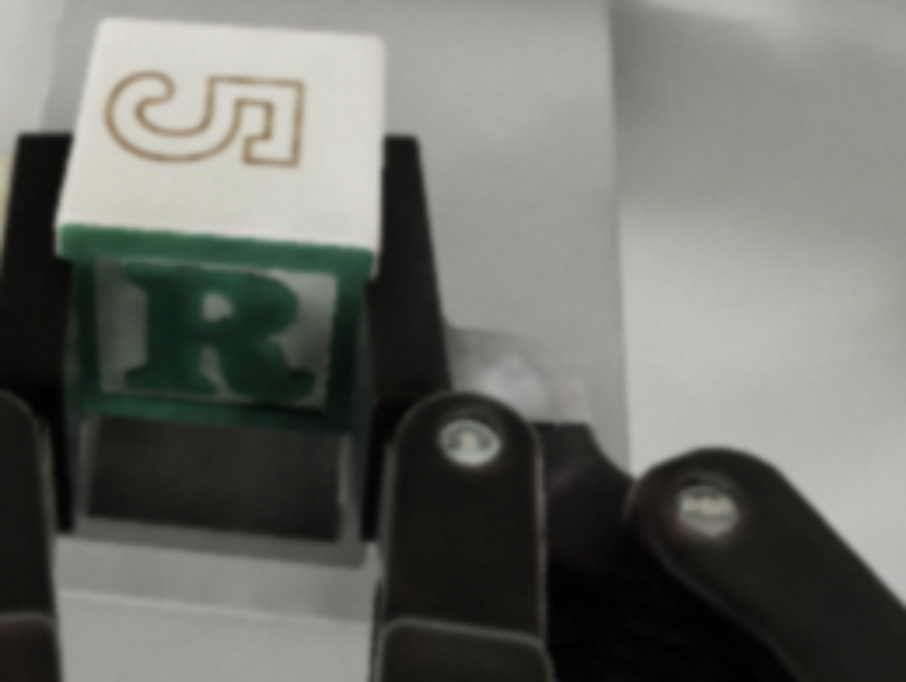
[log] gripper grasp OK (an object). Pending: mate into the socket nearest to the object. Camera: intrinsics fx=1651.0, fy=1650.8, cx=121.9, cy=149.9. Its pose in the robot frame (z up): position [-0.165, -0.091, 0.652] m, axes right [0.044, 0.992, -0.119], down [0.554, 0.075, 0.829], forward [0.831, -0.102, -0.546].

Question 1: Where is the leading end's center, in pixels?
(222, 317)

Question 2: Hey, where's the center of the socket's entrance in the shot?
(219, 407)

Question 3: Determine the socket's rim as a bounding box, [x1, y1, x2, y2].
[73, 284, 354, 544]

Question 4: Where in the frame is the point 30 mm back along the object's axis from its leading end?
(227, 124)

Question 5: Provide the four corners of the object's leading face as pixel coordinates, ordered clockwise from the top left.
(106, 208), (363, 229), (354, 441), (67, 414)

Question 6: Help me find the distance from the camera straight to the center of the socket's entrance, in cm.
20.3 cm

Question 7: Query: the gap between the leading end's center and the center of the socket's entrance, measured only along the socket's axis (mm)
20 mm

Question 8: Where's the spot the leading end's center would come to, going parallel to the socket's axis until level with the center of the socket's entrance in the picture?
(220, 392)

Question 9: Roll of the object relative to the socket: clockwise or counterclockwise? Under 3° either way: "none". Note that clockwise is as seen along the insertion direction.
none

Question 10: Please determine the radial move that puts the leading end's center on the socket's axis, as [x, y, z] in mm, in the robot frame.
[0.0, 0.0, 1.9]

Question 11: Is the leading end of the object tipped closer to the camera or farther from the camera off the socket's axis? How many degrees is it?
Closer, 12°

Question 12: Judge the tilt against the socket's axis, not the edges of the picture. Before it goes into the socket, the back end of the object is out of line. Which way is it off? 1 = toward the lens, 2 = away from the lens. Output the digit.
2

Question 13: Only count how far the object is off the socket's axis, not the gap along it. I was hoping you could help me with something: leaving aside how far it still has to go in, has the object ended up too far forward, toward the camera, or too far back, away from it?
back

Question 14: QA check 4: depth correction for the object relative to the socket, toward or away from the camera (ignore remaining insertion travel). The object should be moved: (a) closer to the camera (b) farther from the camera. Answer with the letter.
a

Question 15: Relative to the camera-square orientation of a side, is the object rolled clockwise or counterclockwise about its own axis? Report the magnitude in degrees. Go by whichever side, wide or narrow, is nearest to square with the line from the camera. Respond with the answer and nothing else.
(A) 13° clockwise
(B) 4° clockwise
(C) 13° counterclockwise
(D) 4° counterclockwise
B

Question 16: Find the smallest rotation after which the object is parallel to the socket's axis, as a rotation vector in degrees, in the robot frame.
[0, 12, -1]

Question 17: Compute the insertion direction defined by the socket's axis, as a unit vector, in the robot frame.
[1.00, -0.01, 0.00]

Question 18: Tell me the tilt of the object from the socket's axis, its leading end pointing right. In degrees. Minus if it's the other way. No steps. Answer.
0

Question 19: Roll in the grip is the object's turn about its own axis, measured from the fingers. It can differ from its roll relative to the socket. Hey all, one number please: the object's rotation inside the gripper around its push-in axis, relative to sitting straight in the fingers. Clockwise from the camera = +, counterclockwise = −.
5°

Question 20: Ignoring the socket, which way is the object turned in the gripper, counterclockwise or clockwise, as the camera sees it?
It's turned clockwise in the gripper.

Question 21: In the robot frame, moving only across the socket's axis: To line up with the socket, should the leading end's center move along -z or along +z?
+z
